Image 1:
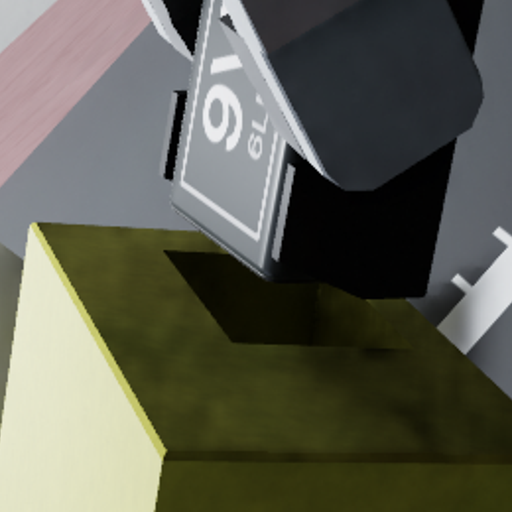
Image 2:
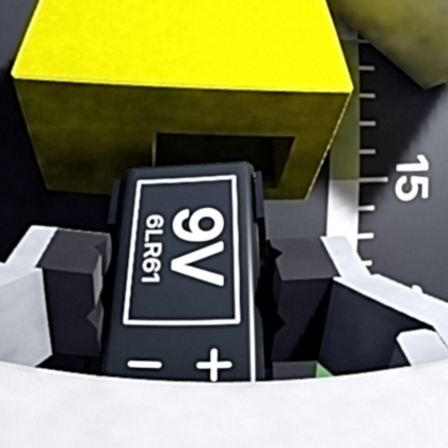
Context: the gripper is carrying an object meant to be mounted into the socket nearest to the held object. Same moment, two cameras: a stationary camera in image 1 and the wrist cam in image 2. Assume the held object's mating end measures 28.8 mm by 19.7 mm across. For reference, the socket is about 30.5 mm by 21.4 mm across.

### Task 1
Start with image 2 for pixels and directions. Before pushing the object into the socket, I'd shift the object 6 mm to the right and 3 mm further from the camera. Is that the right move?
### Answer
No. Roll the object 11° clockwise, as seen from its rear end. Then make that move, and guide it straight in.
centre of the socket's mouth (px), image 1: [282, 297]
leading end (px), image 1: [287, 253]
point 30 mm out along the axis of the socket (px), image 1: [324, 47]
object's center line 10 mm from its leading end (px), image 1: [302, 168]
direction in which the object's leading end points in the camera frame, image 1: [-0.18, 0.97, 0.18]
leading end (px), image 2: [194, 183]
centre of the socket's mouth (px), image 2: [219, 163]
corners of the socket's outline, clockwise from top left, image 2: [152, 132], [295, 136], [277, 188], [153, 185]
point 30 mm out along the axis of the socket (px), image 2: [223, 287]
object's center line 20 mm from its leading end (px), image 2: [191, 270]
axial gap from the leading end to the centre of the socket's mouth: 7 mm
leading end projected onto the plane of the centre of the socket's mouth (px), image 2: [194, 156]
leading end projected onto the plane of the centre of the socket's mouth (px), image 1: [277, 314]
